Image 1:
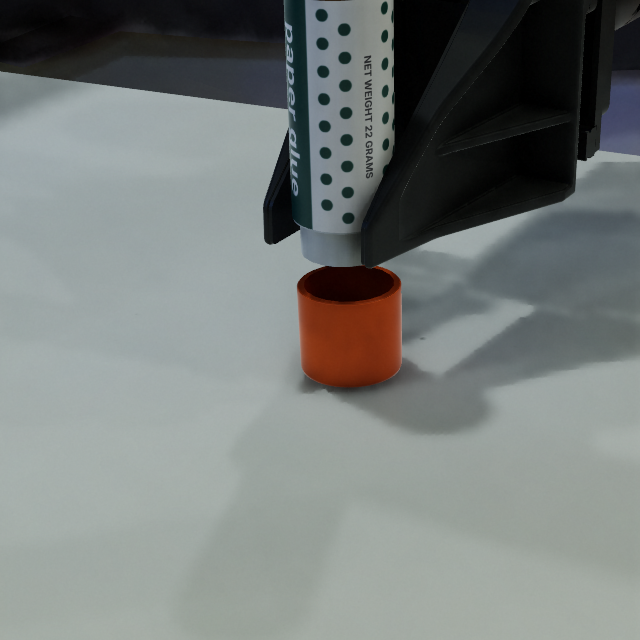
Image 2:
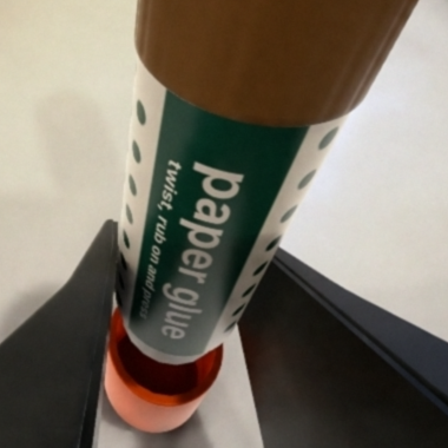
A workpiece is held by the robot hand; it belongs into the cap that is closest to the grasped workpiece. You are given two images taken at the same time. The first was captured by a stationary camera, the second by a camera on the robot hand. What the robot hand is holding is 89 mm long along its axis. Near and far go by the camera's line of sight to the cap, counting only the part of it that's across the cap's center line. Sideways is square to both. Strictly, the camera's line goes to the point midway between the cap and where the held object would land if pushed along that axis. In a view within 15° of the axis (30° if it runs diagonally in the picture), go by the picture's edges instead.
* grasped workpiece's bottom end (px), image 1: (344, 249)
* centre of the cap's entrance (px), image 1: (348, 283)
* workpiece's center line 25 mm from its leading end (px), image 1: (342, 162)
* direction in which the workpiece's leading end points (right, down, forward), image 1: [0.03, 0.90, 0.44]
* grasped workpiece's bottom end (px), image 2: (171, 309)
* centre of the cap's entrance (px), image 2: (166, 337)
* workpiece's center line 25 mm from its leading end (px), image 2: (188, 251)
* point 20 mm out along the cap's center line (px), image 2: (179, 300)
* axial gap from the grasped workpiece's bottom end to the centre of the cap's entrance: 1.1 cm
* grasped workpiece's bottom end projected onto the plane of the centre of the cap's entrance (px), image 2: (165, 328)
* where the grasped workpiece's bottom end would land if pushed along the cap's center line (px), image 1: (345, 286)
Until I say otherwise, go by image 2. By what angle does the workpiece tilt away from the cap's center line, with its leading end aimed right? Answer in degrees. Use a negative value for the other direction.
1
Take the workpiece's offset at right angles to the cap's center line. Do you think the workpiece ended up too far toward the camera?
No
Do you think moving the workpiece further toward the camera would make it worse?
No
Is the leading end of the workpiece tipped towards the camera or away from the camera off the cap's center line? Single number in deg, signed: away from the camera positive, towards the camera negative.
0
